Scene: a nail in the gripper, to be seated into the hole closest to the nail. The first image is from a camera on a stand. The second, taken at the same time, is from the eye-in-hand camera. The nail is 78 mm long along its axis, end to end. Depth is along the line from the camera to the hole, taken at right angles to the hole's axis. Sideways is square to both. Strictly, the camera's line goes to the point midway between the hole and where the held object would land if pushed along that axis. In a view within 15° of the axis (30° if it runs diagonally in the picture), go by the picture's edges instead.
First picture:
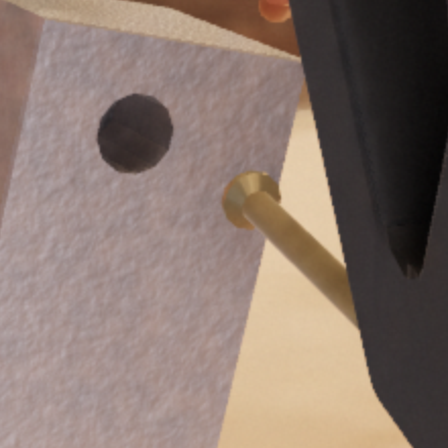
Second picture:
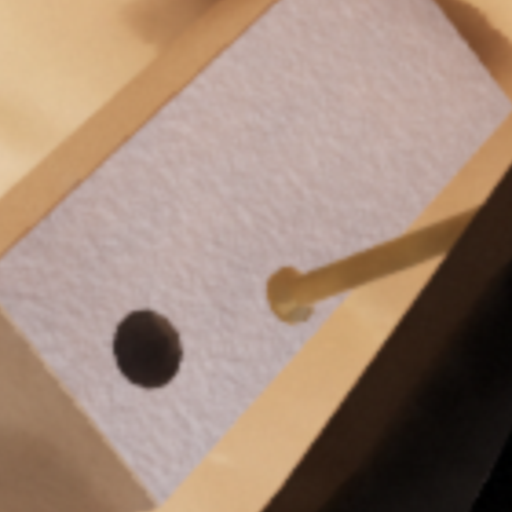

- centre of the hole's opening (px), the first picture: (135, 134)
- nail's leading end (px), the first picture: (246, 195)
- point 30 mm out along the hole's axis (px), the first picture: (293, 217)
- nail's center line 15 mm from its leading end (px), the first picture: (323, 270)
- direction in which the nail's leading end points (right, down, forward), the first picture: [-0.25, -0.38, 0.89]
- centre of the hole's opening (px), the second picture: (147, 349)
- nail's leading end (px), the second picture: (283, 298)
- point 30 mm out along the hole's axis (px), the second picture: (338, 281)
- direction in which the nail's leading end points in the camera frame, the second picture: [-0.64, 0.36, 0.68]
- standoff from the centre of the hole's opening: 22.0 mm
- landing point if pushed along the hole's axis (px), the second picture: (148, 346)
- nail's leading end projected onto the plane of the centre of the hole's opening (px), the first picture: (135, 136)
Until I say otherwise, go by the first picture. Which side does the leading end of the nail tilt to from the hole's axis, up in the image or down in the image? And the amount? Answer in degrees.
up, 8°
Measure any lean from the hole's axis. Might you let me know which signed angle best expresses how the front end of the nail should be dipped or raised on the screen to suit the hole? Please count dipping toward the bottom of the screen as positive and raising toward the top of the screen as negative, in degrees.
+8°
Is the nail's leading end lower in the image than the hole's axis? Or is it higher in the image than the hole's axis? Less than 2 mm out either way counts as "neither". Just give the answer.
neither
